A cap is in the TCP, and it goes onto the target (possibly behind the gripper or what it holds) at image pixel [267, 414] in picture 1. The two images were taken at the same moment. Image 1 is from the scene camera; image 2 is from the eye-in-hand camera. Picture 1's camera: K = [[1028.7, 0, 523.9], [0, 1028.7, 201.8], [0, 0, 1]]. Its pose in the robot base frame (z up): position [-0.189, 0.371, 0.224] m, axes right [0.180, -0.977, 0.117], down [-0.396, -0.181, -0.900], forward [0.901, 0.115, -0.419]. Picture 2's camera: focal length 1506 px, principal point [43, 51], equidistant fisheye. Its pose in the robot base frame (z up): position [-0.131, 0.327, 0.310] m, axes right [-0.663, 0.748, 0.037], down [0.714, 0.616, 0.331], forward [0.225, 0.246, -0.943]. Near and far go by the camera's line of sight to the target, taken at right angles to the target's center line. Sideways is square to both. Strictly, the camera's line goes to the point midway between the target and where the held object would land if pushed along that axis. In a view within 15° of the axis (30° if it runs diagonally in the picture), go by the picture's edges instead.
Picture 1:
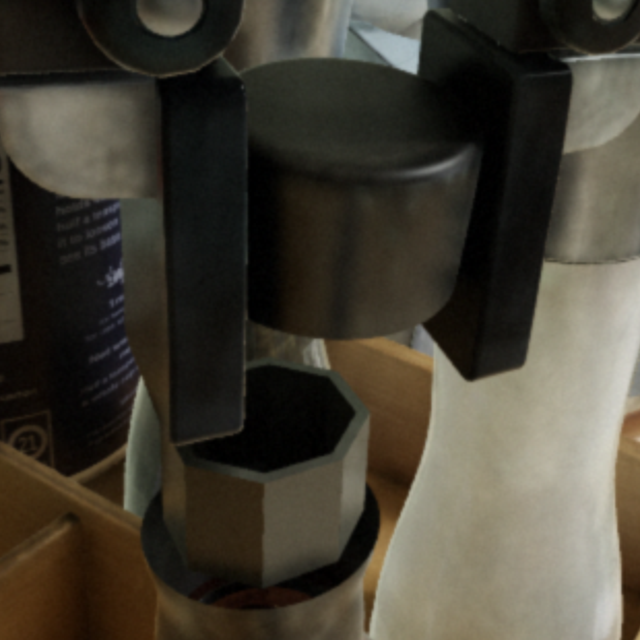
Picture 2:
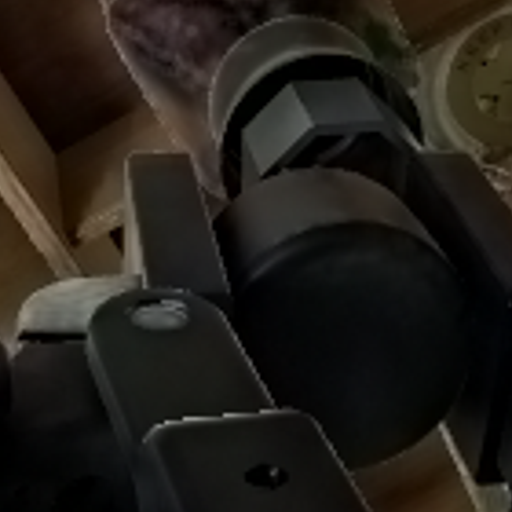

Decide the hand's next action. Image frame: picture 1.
Tilt the cap's back end 2 deg left and 5 deg farther from the camera, pivoting on its leading end. Shift the cap 6.5 mm left and 4.3 mm closer to the camera. Then slide it straight on.
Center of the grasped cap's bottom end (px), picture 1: [333, 263]
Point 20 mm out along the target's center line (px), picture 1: [269, 253]
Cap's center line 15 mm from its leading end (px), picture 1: [345, 138]
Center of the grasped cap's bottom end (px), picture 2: [310, 284]
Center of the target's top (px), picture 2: [346, 203]
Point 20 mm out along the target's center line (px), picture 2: [387, 283]
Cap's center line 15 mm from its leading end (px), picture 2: [339, 343]
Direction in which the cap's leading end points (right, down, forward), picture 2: [-0.03, -0.24, 0.97]
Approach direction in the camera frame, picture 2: [-0.04, -0.33, 0.94]
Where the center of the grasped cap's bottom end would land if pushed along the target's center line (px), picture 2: [282, 218]
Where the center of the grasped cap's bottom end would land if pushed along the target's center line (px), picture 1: [327, 390]
